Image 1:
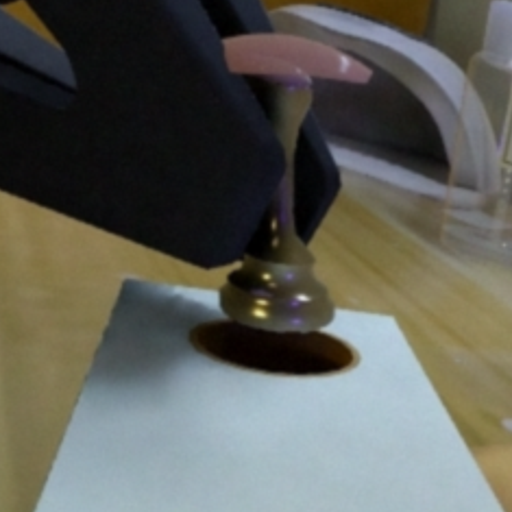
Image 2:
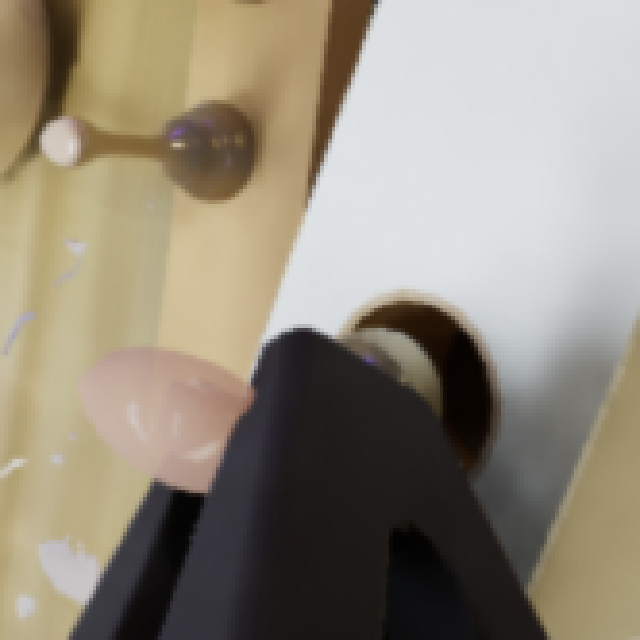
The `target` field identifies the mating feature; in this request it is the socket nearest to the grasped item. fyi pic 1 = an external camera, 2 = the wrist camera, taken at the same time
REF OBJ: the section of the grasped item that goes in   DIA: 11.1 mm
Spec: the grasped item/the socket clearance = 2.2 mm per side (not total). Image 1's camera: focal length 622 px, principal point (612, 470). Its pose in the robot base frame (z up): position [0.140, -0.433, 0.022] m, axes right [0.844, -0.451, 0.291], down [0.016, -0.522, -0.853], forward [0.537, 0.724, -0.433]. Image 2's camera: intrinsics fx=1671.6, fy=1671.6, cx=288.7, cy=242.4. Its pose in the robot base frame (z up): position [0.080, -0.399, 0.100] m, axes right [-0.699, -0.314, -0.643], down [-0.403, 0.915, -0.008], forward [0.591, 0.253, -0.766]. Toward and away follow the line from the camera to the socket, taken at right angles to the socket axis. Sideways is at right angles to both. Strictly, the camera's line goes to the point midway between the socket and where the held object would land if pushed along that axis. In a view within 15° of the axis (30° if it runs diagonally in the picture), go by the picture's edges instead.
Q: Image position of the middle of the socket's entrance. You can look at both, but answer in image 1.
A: (279, 345)
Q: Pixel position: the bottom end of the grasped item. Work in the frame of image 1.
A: (278, 313)
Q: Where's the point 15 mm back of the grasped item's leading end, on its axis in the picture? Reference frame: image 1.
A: (279, 168)
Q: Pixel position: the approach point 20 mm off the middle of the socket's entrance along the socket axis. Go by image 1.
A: (291, 158)
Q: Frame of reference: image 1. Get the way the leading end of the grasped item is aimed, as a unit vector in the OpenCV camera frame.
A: [-0.27, 0.83, 0.49]
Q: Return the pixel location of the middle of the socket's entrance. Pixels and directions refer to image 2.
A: (408, 399)
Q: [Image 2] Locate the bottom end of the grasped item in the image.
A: (382, 401)
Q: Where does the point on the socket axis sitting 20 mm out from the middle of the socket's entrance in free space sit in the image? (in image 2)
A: (238, 417)
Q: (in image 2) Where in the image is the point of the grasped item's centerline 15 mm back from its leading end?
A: (263, 413)
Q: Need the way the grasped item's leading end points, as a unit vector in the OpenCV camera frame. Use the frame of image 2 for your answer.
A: [0.60, 0.02, 0.80]
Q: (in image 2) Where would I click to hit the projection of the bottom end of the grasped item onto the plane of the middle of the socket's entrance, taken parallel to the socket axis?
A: (412, 398)
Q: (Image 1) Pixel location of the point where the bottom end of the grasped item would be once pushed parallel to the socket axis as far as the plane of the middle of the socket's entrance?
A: (276, 346)
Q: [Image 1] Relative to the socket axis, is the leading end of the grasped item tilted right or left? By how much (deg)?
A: 3° right
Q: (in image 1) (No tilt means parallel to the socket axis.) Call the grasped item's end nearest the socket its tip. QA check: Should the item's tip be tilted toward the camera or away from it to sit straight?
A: The tip should be tilted 2° toward the camera.
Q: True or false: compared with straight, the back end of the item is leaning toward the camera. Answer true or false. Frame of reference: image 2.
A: true
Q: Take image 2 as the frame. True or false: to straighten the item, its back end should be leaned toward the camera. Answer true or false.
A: false
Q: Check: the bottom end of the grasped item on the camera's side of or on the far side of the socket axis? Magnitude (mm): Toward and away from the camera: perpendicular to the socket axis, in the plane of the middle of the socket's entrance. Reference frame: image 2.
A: 0.4 mm to the camera's side
